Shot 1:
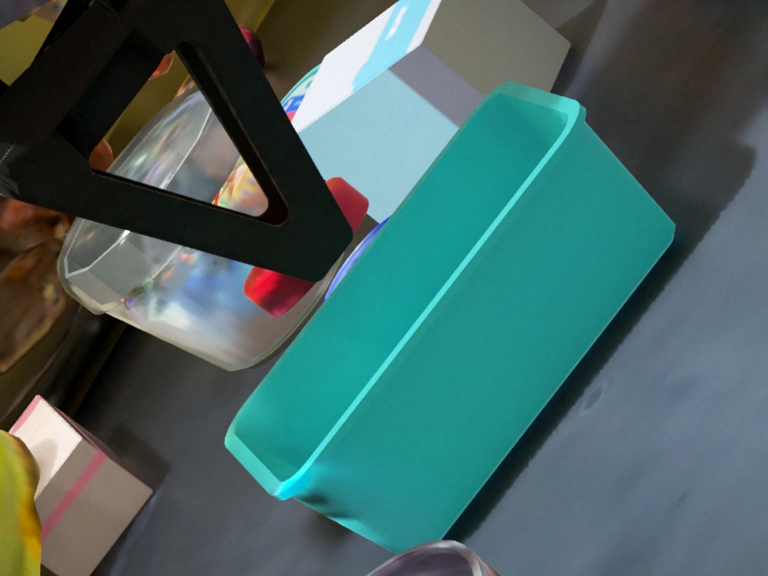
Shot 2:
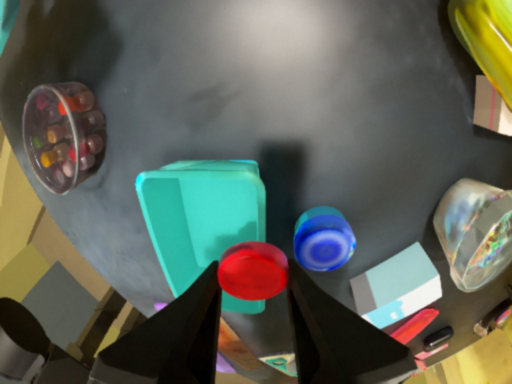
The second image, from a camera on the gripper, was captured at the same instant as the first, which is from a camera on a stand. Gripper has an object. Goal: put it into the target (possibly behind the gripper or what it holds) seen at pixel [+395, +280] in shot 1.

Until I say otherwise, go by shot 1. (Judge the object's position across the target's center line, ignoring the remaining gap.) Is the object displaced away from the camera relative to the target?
Yes
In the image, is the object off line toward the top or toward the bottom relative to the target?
Toward the bottom
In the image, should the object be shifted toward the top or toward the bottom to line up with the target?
Toward the top
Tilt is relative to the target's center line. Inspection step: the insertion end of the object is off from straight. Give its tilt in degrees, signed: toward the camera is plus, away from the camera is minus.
7°
